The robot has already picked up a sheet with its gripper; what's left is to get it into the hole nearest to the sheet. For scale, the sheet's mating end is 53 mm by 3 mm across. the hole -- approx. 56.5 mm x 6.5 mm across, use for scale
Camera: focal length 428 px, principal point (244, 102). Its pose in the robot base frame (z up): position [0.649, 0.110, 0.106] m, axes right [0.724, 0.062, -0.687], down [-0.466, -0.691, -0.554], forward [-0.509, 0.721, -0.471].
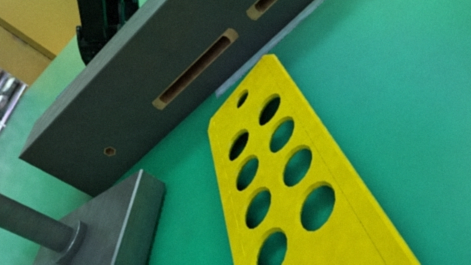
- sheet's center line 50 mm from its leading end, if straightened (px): (251, 150)
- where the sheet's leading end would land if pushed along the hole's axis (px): (232, 61)
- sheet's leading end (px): (238, 88)
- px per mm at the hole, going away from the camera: 1.5
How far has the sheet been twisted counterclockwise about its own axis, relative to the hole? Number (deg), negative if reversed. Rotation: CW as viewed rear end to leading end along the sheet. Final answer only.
+6
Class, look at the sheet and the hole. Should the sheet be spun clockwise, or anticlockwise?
clockwise
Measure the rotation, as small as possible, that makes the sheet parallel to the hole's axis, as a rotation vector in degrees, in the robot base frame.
[3, 1, -7]
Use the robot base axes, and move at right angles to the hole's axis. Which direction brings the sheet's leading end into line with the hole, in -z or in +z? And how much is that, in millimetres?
+z, 12.3 mm
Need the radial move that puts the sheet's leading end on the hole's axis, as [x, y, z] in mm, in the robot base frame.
[-18.8, -5.0, 12.3]
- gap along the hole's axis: 30.3 mm
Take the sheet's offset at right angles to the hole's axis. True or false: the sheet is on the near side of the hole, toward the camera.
True
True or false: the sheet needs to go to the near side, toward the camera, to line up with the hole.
False
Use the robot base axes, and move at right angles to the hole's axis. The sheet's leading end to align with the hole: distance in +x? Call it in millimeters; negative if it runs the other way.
-18.8
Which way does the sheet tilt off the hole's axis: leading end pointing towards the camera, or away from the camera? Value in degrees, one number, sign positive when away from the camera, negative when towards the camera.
+7
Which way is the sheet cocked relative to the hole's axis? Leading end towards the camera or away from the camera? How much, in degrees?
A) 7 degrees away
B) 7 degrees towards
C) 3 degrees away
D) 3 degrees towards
A
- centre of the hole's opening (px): (193, 70)
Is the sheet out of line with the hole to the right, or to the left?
right
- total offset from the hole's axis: 23.0 mm
